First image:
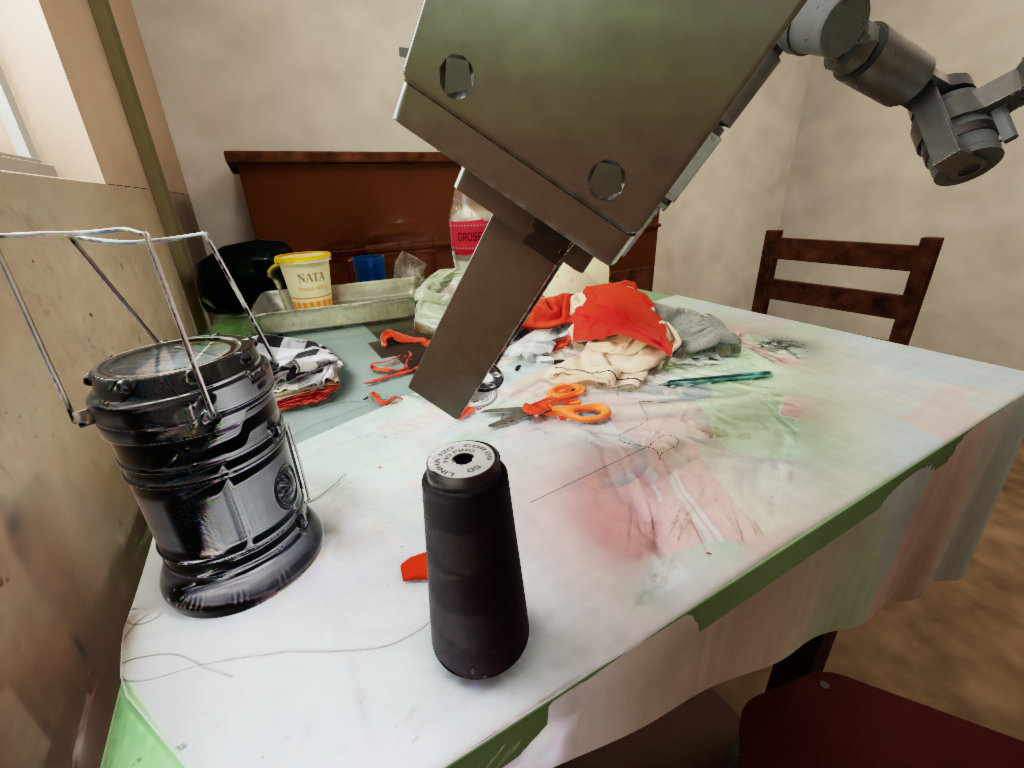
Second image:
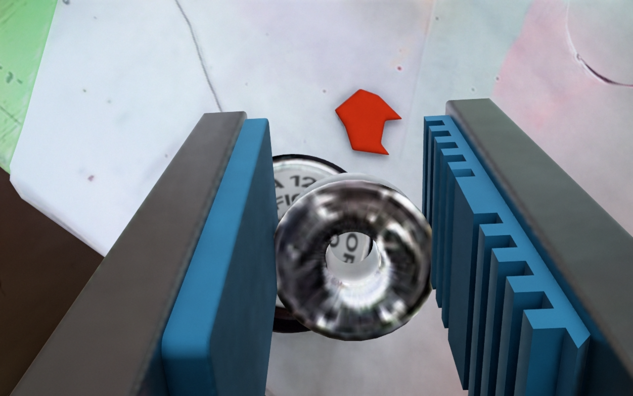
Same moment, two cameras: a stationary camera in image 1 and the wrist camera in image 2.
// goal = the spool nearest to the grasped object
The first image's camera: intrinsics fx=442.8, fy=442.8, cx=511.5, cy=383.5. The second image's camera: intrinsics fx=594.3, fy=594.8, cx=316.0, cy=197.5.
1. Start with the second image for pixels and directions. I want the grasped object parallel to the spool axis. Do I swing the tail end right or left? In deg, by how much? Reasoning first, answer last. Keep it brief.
Bottom at [351, 242]
10 mm back along its center line: [353, 263]
If it were straight, that would be at [361, 236]
The difference has a component of 7.3 px left
At about 7.63 px/mm, that's 7.3 / 7.63 = 1.0 mm
Its tail end leans asin(1.0 / 10) = 6° that way, so its bottom points right
=> right, 6°
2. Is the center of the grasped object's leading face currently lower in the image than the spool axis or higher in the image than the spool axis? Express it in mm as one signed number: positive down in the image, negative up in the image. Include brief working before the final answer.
Bottom at [351, 242], spool at [295, 237]
Gap along the axis ≈ 29.6 mm
Pushed straight on, it lands at [332, 253]
Its miss has a component of 16.1 px down in the image
Scale that way ≈ 5.12 px/mm
Offset = 16.1 / 5.12 = 3.1 mm
=> 3.1
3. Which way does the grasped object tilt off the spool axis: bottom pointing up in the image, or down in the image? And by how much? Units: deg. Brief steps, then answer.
Bottom at [351, 242]
10 mm back along its center line: [353, 263]
If it were straight, that would be at [361, 236]
The difference has a component of 26.7 px down in the image
At about 7.7 px/mm, that's 26.7 / 7.7 = 3.5 mm
Its tail end leans asin(3.5 / 10) = 20° that way, so its bottom points up in the image
=> up, 20°
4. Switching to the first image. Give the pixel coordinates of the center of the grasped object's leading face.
[472, 390]
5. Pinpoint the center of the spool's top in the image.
[463, 459]
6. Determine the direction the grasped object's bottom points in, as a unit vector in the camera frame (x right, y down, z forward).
[-0.26, 0.78, 0.57]
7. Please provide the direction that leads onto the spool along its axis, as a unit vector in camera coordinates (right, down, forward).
[0.03, 0.92, 0.40]
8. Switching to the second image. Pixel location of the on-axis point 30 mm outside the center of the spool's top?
[301, 220]
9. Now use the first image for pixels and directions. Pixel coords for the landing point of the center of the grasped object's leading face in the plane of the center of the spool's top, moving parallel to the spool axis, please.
[477, 451]
